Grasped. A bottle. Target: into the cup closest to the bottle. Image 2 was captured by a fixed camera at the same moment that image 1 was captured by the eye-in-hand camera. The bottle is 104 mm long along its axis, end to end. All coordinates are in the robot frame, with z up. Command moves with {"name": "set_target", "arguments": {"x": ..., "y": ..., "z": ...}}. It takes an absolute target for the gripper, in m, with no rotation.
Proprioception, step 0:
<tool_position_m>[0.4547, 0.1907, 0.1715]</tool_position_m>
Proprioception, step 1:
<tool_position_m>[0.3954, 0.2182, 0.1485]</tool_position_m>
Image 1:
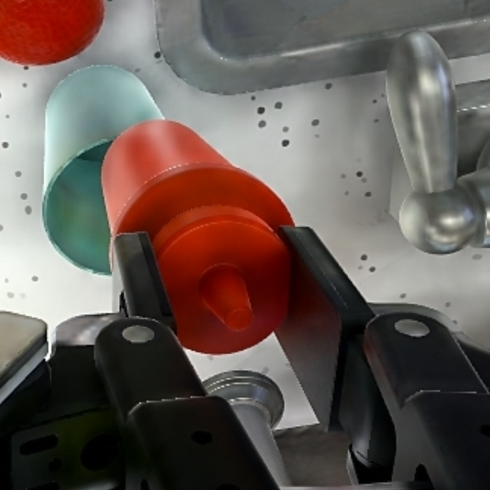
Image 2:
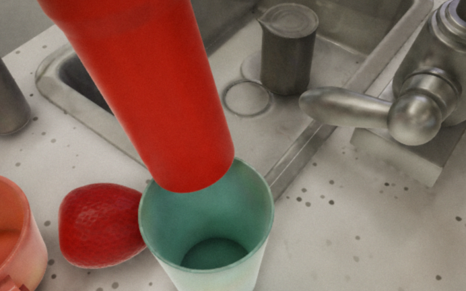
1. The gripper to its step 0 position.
{"name": "set_target", "arguments": {"x": 0.4547, "y": 0.1907, "z": 0.1715}}
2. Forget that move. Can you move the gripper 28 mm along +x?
{"name": "set_target", "arguments": {"x": 0.4234, "y": 0.2182, "z": 0.1485}}
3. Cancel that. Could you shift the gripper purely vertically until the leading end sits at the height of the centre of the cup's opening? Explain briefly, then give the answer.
Now at [0.3954, 0.2182, 0.1485]
Move by [0.0000, 0.0000, -0.0055]
x: 0.3954 + 0.0000 = 0.3954
y: 0.2182 + 0.0000 = 0.2182
z: 0.1485 - 0.0055 = 0.1430
Answer: {"name": "set_target", "arguments": {"x": 0.3954, "y": 0.2182, "z": 0.1430}}
